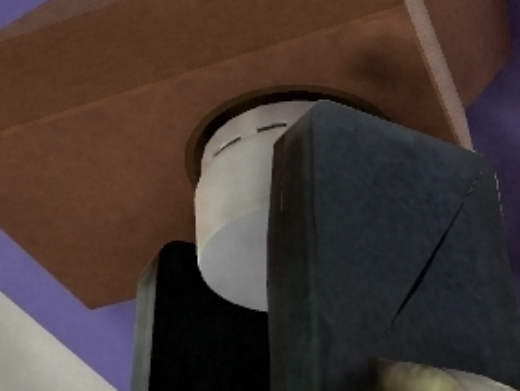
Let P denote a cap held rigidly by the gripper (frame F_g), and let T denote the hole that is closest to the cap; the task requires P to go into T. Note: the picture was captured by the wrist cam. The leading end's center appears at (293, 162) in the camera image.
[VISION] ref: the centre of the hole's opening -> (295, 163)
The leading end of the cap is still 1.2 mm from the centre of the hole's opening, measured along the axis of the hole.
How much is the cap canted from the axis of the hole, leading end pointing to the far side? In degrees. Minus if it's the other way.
-2
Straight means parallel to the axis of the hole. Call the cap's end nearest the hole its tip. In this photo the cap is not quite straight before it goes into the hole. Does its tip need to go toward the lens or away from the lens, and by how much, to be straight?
Away from the lens, 2°
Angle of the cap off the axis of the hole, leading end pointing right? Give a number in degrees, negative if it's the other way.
-2
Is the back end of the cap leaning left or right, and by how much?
Right, 2°
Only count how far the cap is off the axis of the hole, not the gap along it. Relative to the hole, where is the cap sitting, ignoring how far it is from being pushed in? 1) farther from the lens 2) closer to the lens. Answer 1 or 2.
2
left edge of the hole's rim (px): (193, 166)
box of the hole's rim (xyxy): [192, 91, 396, 225]
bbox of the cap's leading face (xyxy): [201, 99, 384, 215]
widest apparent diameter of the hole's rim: 203 px
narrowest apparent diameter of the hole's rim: 133 px
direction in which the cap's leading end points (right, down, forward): [-0.09, -0.74, 0.66]
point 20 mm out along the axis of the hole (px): (299, 314)
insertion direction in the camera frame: [-0.05, -0.72, 0.69]
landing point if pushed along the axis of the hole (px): (293, 154)
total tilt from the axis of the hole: 3°
